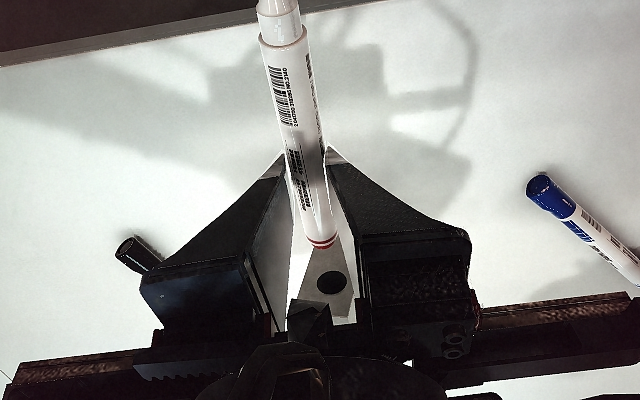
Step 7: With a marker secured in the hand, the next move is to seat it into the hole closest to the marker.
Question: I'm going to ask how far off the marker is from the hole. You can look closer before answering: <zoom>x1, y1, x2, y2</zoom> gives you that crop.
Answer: <zoom>220, 160, 410, 350</zoom>
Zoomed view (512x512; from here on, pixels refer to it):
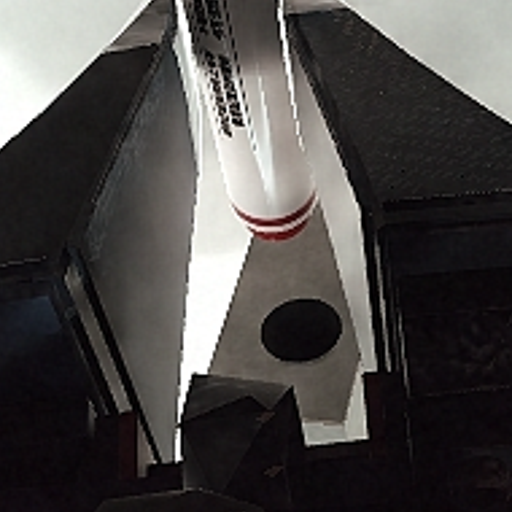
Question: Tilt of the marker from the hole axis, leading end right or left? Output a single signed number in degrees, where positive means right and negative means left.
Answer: -1
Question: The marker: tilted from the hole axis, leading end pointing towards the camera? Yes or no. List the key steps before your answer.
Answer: If it were straight, the marker would be seen about 46° from end-on
It's seen about 33° from end-on
Its rear end leans 46 - 33 = 13° towards the camera, so its leading end points away from the camera
So: no
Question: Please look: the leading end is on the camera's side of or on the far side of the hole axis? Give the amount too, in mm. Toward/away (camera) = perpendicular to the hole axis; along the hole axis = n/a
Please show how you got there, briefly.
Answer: Leading end at [277, 214], hole at [301, 329]
Gap along the axis ≈ 34.6 mm
Pushed straight in, it lands at [304, 339]
Its miss has a component of 10.2 px towards the camera
Scale that way ≈ 3.91 px/mm
Offset = 10.2 / 3.91 = 2.6 mm
So: camera's side, 2.6 mm
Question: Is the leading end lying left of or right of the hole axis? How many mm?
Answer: right, 0.2 mm
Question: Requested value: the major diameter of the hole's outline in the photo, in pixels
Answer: 82 px
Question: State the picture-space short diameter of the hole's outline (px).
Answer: 62 px
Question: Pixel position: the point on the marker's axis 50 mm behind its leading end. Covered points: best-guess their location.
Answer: [241, 32]
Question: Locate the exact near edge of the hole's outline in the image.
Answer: [307, 361]
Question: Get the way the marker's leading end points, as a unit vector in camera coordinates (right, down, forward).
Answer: [0.11, 0.61, 0.79]
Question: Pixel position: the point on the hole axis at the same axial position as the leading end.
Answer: [274, 205]
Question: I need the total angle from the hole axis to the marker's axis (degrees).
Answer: 13°
